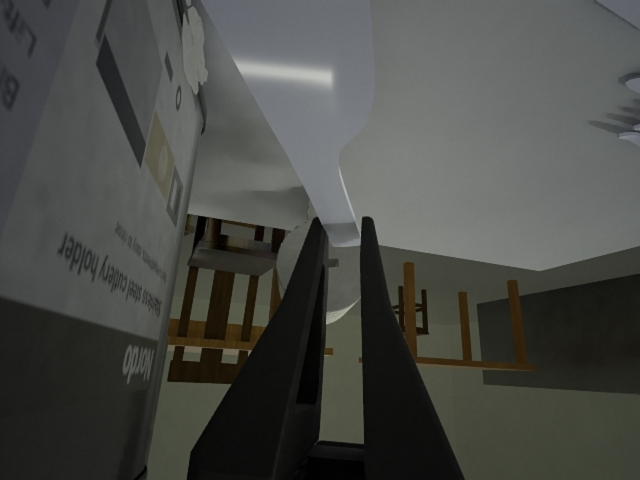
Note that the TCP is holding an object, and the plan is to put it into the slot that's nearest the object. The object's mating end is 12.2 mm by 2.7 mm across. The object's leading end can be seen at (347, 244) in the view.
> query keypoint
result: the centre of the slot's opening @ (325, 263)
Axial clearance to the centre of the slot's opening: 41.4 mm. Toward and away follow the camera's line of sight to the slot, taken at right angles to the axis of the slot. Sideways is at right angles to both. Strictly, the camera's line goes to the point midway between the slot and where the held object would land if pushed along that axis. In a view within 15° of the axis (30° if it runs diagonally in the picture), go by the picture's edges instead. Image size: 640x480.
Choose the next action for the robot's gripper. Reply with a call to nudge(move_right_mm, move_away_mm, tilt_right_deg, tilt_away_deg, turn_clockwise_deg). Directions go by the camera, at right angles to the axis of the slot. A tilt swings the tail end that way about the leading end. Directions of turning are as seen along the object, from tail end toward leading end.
nudge(-6.4, 0.9, 9, 9, -1)

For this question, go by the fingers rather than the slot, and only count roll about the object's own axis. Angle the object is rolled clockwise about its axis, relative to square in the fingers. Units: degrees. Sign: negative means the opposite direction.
-5

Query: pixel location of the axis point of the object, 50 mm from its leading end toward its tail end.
(336, 205)

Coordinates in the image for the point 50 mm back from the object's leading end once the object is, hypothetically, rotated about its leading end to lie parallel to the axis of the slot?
(372, 190)

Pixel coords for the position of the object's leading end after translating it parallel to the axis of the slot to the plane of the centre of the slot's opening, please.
(336, 269)

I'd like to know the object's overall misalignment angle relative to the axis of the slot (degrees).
13°
